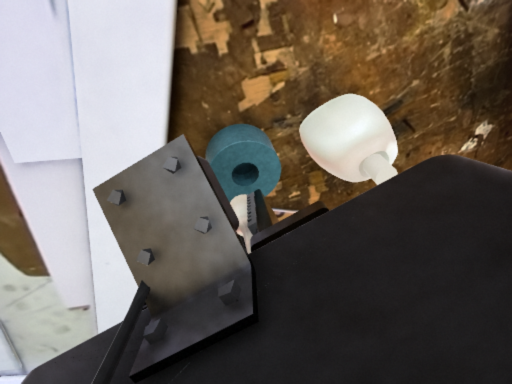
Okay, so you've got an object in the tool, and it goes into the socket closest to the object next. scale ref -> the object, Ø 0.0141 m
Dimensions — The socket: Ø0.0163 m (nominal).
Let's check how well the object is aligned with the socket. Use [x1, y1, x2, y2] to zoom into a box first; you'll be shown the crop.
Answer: [180, 130, 300, 250]
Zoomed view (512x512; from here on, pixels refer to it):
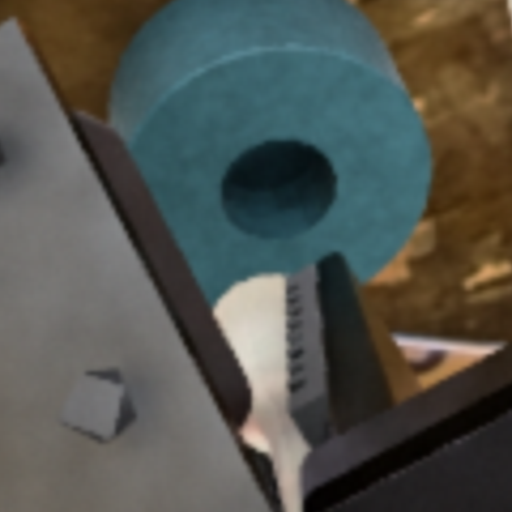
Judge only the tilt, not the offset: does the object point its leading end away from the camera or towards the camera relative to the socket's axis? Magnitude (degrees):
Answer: away, 1°
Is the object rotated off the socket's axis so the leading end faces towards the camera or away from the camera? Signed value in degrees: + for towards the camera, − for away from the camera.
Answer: -1
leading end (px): (267,322)
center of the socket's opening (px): (278,190)
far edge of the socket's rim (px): (291,237)
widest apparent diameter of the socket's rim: 119 px
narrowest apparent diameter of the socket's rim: 98 px
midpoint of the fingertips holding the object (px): (294,382)
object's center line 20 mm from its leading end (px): (292,428)
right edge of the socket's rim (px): (336,175)
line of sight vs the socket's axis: 33°
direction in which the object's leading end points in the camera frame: [-0.17, -0.56, 0.81]
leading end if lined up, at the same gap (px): (315,313)
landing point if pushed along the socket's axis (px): (236,198)
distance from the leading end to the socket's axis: 6.0 mm
